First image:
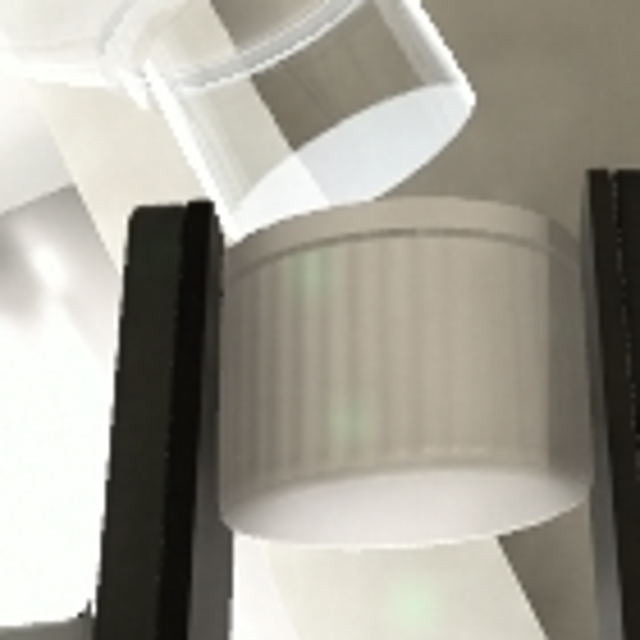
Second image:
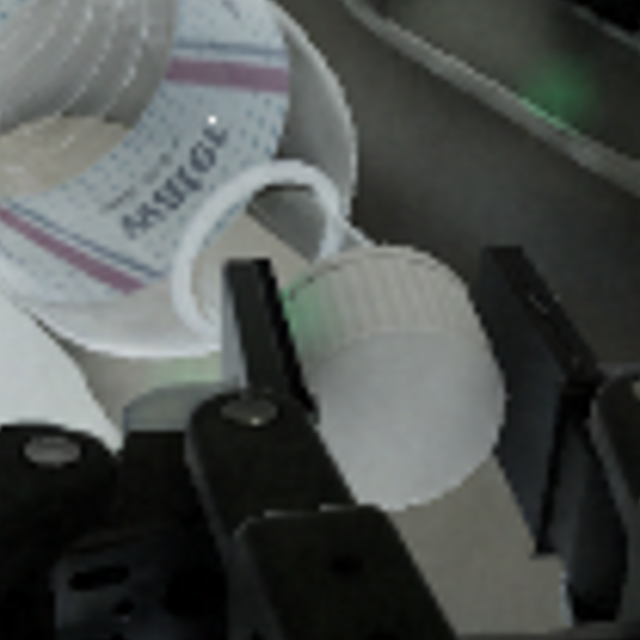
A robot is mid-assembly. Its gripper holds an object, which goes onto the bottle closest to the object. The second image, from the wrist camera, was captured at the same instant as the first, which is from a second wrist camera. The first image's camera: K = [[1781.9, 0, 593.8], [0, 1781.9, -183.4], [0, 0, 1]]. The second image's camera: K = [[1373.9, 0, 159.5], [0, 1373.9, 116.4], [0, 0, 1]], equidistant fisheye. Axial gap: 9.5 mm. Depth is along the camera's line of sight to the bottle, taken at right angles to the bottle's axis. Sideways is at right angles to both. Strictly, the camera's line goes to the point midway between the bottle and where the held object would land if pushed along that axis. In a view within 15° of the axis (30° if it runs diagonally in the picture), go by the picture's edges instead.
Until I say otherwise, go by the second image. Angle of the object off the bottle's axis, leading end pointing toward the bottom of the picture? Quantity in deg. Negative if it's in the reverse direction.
-17

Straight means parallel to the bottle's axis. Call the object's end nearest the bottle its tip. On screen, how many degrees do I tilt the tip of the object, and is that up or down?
17°, down

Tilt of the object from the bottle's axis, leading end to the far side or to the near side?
far side

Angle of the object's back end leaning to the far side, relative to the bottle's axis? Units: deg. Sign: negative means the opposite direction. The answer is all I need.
-22

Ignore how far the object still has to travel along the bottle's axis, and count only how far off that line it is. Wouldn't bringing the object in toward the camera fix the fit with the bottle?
No

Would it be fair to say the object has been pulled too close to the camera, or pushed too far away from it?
pulled

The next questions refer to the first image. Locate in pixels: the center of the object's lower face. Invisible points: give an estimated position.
x=400, y=264

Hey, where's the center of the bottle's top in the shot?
x=355, y=167

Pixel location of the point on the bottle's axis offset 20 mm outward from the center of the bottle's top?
x=481, y=385

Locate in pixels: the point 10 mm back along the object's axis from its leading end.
x=404, y=396

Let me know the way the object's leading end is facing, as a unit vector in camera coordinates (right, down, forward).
[-0.09, -0.84, 0.54]

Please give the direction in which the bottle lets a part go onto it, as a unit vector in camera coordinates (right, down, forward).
[-0.53, -0.76, 0.38]

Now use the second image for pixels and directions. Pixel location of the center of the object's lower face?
x=368, y=340

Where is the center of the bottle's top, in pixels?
x=330, y=317

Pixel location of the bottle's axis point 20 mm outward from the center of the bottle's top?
x=423, y=400

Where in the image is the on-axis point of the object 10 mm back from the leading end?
x=383, y=385

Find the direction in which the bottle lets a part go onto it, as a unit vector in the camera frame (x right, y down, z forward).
[-0.49, -0.41, 0.76]

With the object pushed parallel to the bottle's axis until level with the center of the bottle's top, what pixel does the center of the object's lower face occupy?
x=325, y=302

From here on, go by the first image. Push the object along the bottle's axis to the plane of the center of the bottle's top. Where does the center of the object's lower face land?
x=341, y=162
